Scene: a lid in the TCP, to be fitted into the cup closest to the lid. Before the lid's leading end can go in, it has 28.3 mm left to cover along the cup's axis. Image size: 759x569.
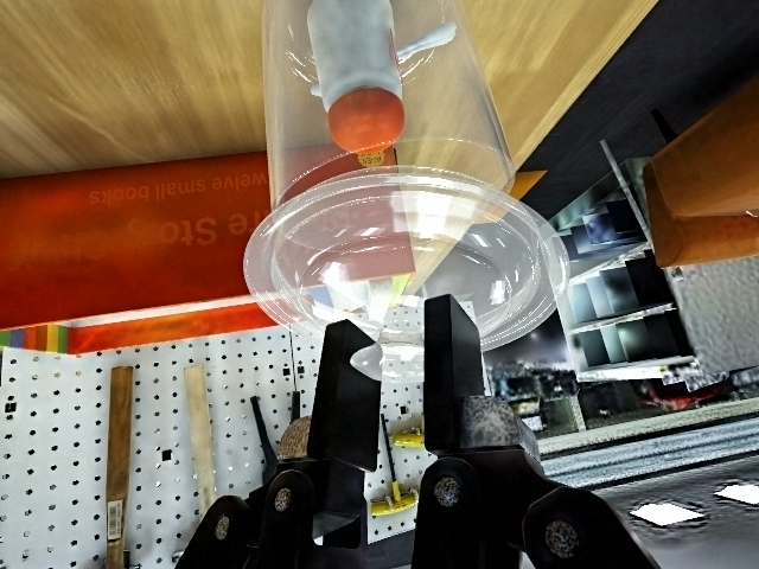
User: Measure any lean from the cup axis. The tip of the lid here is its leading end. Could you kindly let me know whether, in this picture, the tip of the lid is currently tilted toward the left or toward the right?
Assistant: The tip is tilted toward the right.
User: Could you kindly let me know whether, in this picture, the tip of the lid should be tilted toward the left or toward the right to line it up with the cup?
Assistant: The tip should be tilted toward the left.
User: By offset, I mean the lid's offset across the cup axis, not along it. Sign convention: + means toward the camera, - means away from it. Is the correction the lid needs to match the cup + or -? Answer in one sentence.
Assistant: The correction is -.
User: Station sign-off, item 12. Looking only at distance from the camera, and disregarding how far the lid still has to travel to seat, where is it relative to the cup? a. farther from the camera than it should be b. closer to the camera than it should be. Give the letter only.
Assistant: b
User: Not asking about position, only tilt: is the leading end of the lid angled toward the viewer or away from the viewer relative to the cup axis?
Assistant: Away
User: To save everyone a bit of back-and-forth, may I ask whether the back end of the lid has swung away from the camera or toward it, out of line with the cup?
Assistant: Toward
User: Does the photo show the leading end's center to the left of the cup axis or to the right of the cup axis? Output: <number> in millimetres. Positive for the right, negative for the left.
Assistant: -0.5
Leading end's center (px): x=402, y=269
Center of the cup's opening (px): x=393, y=210
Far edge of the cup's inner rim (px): x=400, y=247
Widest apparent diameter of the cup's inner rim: 235 px
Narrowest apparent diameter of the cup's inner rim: 103 px
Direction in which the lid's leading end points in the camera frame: [0.05, -0.83, 0.56]
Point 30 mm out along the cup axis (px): x=407, y=286
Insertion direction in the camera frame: [-0.16, -0.96, 0.25]
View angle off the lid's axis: 54°
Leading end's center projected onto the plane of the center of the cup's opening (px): x=388, y=189
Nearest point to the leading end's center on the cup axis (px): x=406, y=282
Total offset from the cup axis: 17.3 mm
